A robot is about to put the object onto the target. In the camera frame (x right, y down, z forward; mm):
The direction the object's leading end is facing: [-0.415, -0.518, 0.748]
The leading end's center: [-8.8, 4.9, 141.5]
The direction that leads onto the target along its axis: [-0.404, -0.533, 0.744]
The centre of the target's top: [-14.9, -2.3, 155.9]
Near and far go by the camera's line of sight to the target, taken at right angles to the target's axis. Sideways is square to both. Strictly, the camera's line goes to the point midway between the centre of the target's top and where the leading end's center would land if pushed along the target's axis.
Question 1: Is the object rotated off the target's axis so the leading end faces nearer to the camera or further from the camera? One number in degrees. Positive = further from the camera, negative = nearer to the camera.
0
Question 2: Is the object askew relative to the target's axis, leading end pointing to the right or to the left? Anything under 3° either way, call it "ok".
ok
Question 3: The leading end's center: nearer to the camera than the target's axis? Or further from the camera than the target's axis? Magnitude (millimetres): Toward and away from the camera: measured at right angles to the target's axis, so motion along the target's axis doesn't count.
2.7 mm nearer
